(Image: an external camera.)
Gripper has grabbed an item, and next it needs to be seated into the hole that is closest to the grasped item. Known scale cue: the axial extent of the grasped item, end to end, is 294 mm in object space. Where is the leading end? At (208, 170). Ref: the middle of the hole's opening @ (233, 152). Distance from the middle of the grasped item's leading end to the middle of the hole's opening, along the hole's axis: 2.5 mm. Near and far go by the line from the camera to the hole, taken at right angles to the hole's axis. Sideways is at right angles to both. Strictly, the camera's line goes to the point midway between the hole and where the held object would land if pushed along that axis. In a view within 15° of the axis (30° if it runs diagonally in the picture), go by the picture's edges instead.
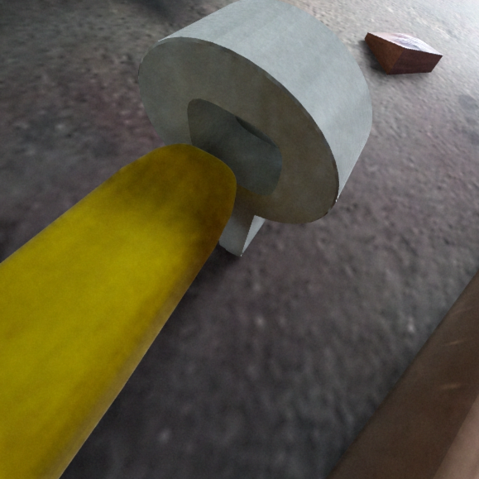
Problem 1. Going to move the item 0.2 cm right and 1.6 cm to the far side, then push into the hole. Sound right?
No. That move goes the wrong way. Tilt the item's back end 2 degrees left and 3 degrees to the far side, pivoting on its leading end. Shift the item 0.2 cm right and 1.6 cm to the near side. Then push it straight in.
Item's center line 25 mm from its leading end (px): (152, 232)
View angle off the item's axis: 62 degrees
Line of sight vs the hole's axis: 60 degrees
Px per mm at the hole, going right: 3.4
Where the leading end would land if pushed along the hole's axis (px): (212, 166)
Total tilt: 4 degrees
